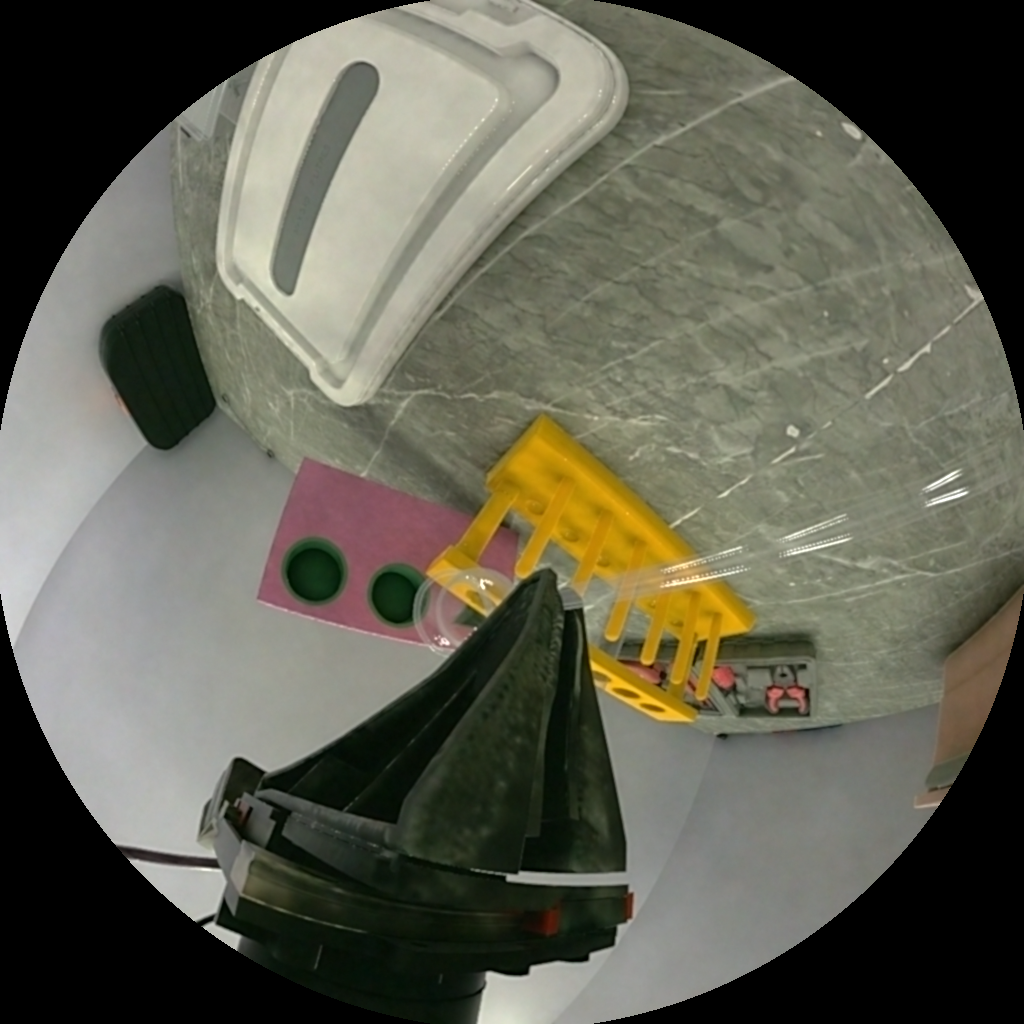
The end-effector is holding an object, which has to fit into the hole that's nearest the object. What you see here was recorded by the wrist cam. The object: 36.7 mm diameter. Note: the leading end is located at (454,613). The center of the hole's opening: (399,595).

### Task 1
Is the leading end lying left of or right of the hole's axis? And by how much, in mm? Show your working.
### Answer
Leading end at (454,613), hole at (399,595)
Gap along the axis ≈ 108.4 mm
Pushed straight in, it lands at (392,619)
Its miss has a component of 5.5 px left
Scale that way ≈ 1.4 px/mm
Offset = 5.5 / 1.4 = 3.9 mm
Final answer: left, 3.9 mm
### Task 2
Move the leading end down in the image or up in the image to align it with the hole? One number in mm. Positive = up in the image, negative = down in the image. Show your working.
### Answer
Leading end at (454,613), hole at (399,595)
Gap along the axis ≈ 108.4 mm
Pushed straight in, it lands at (392,619)
Its miss has a component of 24.9 px down in the image
Scale that way ≈ 1.44 px/mm
Offset = 24.9 / 1.44 = 17.3 mm
Final answer: +17.3
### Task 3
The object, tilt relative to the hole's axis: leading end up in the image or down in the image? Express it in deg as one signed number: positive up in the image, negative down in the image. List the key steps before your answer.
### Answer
Leading end at (454,613)
50 mm back along its center line: (538,602)
If it were straight, that would be at (522,604)
The difference has a component of 3.5 px up in the image
At about 3.38 px/mm, that's 3.5 / 3.38 = 1.0 mm
Its tail end leans asin(1.0 / 50) = 1° that way, so its leading end points down in the image
Final answer: -1
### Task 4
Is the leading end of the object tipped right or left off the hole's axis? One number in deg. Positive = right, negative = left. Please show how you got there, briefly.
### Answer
Leading end at (454,613)
50 mm back along its center line: (538,602)
If it were straight, that would be at (522,604)
The difference has a component of 16.4 px right
At about 2.81 px/mm, that's 16.4 / 2.81 = 5.8 mm
Its tail end leans asin(5.8 / 50) = 7° that way, so its leading end points left
Final answer: -7
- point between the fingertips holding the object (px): (528,598)
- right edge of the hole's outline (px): (427,598)
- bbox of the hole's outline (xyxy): [371, 566, 426, 624]
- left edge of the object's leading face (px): (412,609)
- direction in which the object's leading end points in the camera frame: [-0.63, 0.29, 0.72]
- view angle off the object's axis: 30°
